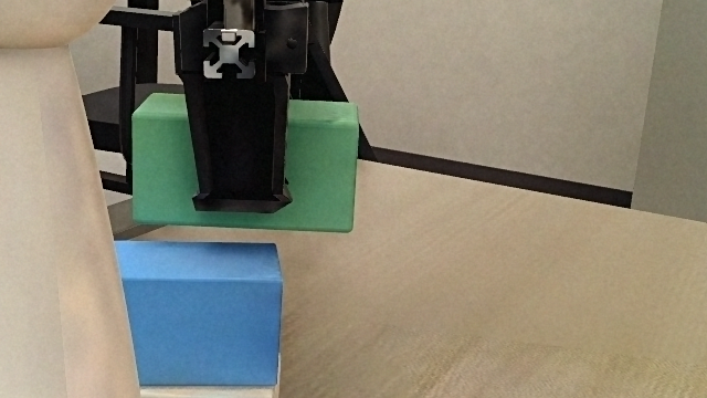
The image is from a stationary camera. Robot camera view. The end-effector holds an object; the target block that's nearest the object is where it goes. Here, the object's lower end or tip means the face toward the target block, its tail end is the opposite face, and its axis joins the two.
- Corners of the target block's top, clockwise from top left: [51, 238], [276, 241], [286, 279], [35, 277]
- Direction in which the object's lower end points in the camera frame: [-0.06, 0.96, 0.28]
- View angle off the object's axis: 73°

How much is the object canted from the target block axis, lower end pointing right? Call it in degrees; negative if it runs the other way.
1
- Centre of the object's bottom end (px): [248, 213]

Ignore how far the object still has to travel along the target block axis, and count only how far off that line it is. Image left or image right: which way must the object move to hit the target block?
Image left

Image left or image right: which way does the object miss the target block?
Image right

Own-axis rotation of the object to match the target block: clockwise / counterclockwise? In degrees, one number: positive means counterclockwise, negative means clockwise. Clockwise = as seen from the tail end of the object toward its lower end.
8

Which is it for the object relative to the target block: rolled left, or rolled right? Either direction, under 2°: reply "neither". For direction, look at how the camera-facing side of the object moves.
Left
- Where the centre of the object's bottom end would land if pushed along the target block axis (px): [247, 232]
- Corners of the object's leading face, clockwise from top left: [150, 193], [351, 202], [354, 234], [131, 225]
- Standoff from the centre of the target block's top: 5.6 mm
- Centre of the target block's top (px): [164, 258]

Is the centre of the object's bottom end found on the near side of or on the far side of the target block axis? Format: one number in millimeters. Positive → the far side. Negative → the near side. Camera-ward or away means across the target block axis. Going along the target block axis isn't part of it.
22.3

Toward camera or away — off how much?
22.3 mm away from the camera.
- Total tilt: 1°
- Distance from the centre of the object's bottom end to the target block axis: 30.8 mm
